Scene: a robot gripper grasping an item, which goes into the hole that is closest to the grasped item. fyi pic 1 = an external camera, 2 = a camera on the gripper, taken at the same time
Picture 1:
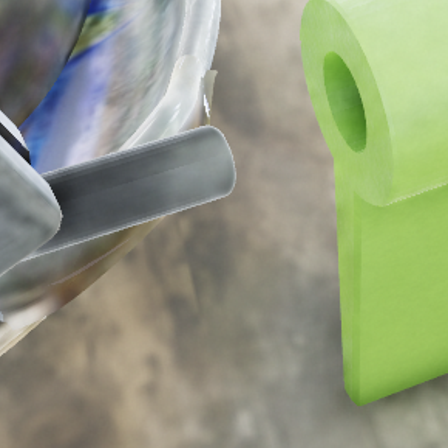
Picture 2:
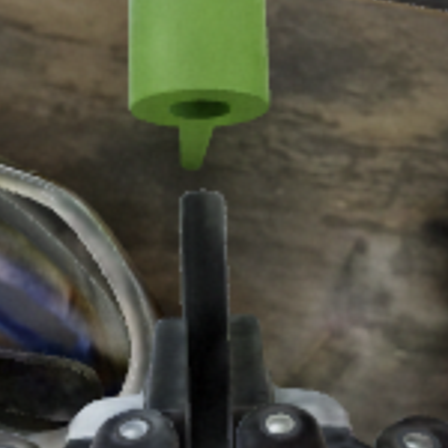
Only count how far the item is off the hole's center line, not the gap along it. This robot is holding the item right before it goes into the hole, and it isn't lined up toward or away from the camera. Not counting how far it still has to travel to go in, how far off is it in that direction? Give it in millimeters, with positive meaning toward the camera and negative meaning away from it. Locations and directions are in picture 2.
-3 mm
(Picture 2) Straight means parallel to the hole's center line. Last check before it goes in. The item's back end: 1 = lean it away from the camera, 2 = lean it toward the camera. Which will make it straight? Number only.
1
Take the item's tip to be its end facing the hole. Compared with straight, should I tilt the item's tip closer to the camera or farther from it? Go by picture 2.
Closer to the camera.
